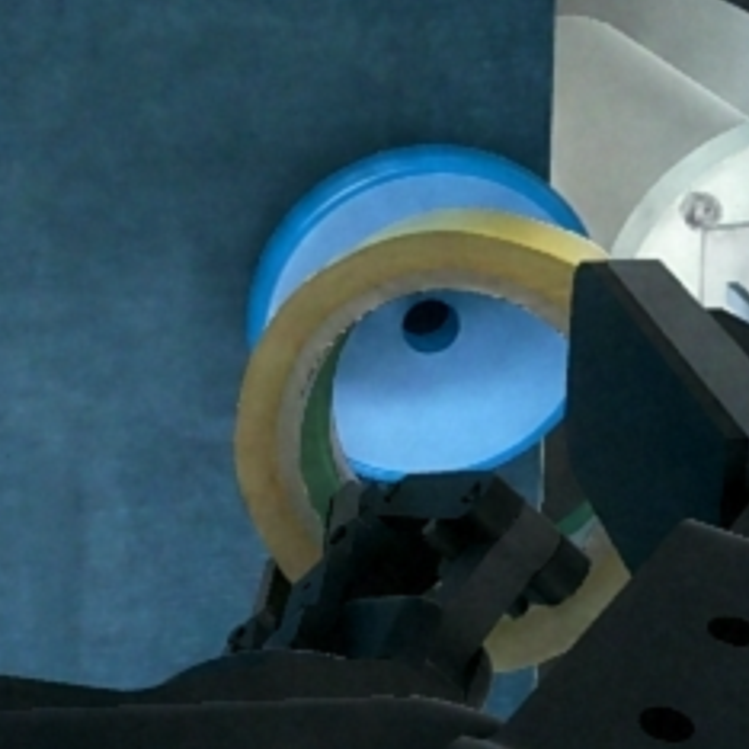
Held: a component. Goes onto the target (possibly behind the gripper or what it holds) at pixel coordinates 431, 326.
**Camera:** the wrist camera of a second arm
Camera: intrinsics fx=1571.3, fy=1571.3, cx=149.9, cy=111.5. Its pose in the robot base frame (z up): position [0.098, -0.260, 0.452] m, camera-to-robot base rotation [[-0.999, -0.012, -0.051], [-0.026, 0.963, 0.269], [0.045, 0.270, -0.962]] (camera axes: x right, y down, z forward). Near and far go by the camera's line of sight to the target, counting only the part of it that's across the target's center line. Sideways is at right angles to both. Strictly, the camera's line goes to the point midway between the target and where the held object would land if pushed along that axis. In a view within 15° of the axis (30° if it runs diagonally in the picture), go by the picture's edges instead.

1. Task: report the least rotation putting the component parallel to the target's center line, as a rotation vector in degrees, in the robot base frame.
[-13, -21, 0]

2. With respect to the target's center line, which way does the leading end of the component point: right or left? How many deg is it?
11° right

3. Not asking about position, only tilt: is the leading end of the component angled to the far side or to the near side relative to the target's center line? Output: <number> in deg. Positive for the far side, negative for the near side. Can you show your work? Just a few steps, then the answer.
Leading end at [472, 405]
30 mm back along its center line: [459, 431]
If it were straight, that would be at [502, 460]
The difference has a component of 40.1 px to the near side
At about 3.65 px/mm, that's 40.1 / 3.65 = 11.0 mm
Its tail end leans asin(11.0 / 30) = 22° that way, so its leading end points to the far side
Answer: 22
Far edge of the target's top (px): [504, 462]
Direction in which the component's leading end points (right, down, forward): [0.30, -0.03, 0.95]
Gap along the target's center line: 50.6 mm
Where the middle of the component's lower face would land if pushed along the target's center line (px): [430, 327]
